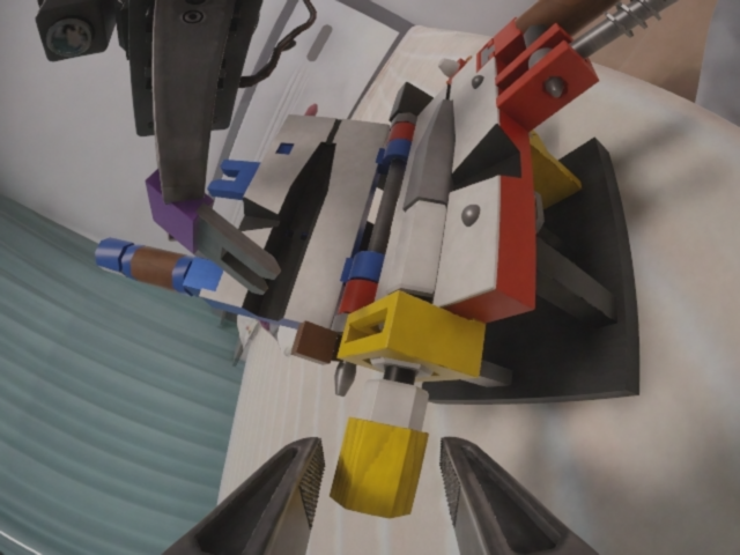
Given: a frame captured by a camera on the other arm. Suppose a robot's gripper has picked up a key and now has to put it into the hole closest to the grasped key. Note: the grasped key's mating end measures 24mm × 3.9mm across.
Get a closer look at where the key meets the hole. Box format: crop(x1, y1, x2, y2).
crop(40, 50, 430, 440)
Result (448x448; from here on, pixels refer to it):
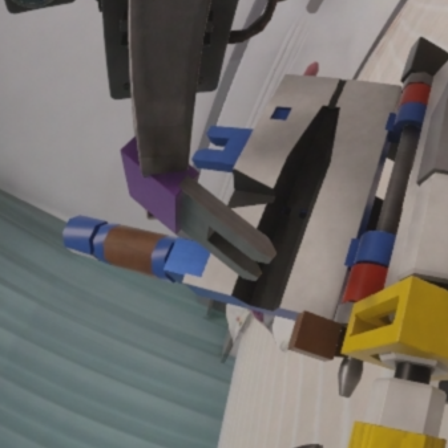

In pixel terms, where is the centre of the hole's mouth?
(372, 318)

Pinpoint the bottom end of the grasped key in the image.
(265, 268)

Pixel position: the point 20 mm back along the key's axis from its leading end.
(200, 218)

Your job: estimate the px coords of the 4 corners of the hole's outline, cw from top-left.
(355, 314), (399, 295), (393, 323), (349, 336)

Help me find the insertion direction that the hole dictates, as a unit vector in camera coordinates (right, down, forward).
[0.87, 0.37, 0.33]

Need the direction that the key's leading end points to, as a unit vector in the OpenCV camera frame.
[0.77, 0.60, 0.21]

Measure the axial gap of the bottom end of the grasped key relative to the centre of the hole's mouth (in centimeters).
2.75

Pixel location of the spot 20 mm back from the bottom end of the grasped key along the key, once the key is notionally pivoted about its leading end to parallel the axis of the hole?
(188, 237)

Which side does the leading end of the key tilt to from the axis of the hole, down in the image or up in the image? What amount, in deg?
15 degrees down

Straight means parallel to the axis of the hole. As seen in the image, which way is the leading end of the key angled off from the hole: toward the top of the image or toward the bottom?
bottom

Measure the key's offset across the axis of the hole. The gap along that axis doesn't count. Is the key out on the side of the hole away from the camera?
Yes

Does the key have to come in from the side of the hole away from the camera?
Yes

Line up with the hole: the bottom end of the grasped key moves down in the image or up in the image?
down

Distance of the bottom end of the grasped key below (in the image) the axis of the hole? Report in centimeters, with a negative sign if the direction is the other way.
-0.19

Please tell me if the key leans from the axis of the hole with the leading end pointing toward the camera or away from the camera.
toward
